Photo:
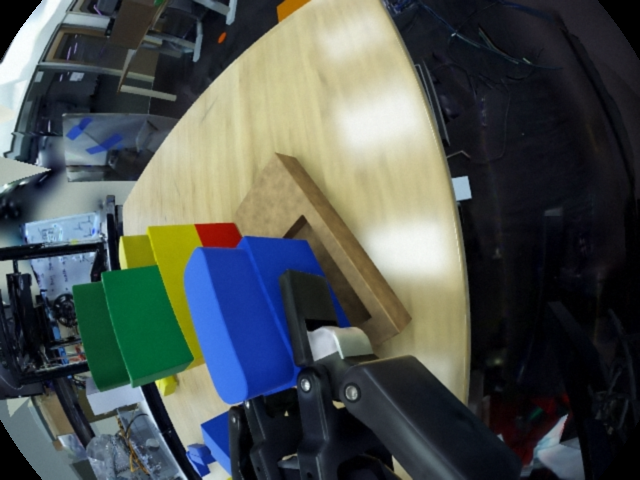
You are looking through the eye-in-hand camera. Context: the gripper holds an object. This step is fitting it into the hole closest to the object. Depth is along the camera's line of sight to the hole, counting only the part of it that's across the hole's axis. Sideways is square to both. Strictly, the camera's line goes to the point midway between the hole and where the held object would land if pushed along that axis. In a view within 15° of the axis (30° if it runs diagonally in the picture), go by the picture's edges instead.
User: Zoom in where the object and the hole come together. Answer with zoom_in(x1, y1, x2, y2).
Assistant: zoom_in(180, 140, 450, 410)
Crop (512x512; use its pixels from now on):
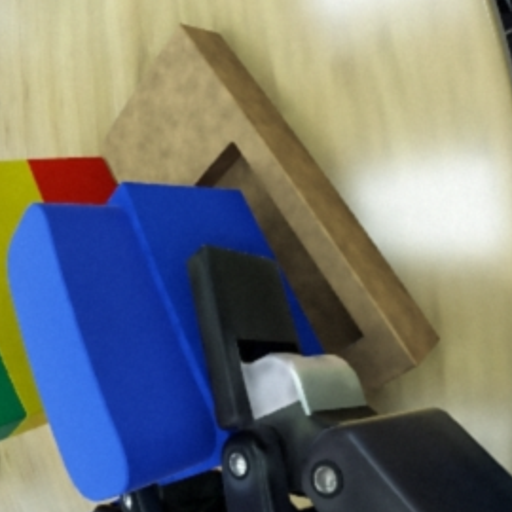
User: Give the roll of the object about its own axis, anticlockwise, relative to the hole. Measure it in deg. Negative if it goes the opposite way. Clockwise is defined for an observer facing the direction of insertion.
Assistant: -1
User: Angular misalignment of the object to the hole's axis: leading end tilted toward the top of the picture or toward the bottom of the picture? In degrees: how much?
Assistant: 8° down
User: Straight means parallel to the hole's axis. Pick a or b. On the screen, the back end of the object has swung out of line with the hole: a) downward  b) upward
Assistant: b
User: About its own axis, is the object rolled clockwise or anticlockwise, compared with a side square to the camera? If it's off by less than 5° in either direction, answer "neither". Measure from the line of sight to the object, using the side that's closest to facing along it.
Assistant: anticlockwise
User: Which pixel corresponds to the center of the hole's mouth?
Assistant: [257, 266]
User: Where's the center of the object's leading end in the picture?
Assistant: [253, 316]
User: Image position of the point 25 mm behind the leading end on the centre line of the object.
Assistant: [181, 331]
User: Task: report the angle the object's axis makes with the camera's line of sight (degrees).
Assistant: 43
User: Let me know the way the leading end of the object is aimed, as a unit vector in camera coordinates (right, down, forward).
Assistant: [0.65, 0.05, 0.76]
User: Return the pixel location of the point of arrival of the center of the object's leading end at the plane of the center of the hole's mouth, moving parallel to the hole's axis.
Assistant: [268, 310]
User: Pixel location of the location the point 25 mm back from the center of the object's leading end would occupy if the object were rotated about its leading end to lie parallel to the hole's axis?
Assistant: [187, 344]
